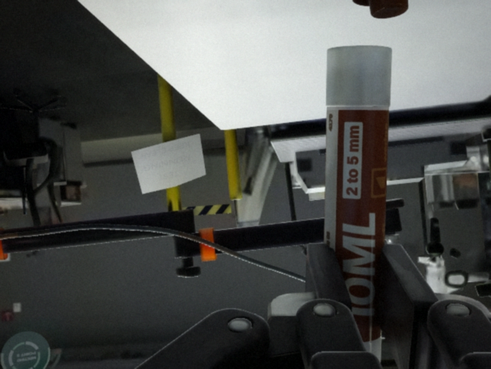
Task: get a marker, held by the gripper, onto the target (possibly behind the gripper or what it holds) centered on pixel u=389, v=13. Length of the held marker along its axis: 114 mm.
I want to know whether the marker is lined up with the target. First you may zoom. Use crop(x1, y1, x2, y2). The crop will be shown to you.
crop(250, 0, 460, 210)
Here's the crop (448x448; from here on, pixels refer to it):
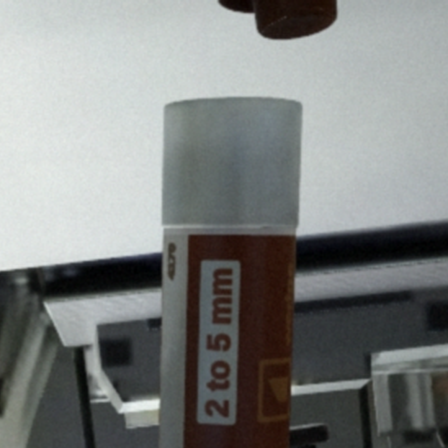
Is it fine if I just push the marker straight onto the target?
No. Tilt the marker's tail end 8° to the right and 8° toward the viewer, pivoting on its leading end. Shift the marker 9.1 mm to the right and 3.4 mm toward the viewer. Then slide it straight on.
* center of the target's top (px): (297, 28)
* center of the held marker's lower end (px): (232, 104)
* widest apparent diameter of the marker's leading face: 139 px
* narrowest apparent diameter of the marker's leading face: 15 px
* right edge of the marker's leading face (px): (302, 102)
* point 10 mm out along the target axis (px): (306, 105)
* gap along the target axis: 7.4 mm
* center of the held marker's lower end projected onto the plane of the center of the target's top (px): (226, 48)
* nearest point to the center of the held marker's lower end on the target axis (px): (303, 85)
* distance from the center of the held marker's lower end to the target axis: 9.7 mm
